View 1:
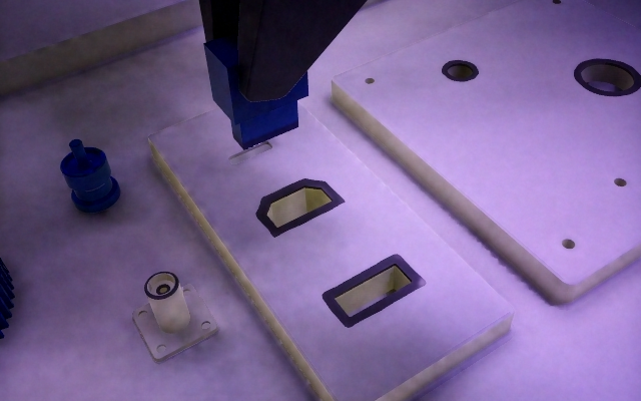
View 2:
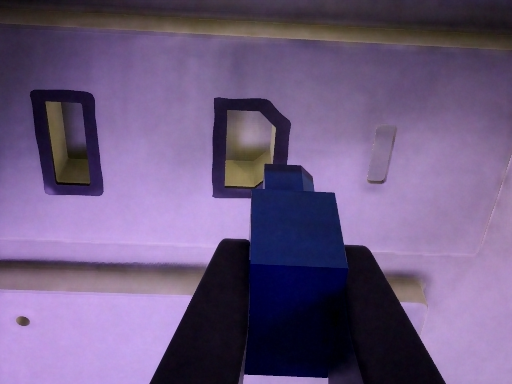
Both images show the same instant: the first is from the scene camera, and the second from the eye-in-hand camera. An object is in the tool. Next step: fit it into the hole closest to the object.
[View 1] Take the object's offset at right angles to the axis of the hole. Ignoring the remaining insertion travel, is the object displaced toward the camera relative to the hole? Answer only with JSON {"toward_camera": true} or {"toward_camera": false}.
{"toward_camera": false}
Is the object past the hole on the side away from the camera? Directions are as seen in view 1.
Yes
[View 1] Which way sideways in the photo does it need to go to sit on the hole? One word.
right
